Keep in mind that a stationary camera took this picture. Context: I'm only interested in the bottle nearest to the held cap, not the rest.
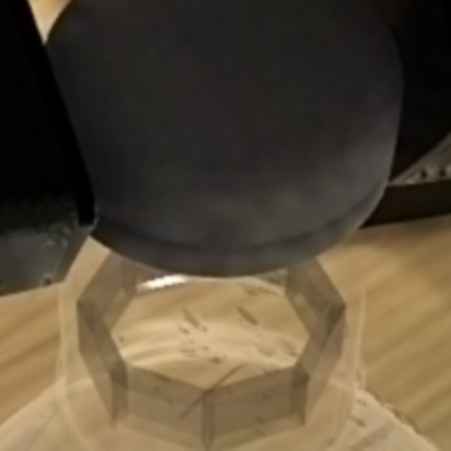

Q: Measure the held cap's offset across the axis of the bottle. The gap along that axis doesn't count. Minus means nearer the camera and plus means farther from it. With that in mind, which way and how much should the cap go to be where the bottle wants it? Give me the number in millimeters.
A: -4.7 mm
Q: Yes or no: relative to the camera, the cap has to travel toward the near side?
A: Yes
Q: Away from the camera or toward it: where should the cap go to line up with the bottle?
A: Toward it
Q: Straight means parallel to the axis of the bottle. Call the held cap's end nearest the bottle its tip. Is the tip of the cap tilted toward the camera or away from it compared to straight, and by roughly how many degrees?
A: Away from the camera, 6°
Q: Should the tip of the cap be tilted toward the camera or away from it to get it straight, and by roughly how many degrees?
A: Toward the camera, 6°
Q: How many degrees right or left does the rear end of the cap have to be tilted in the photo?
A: 2° left.
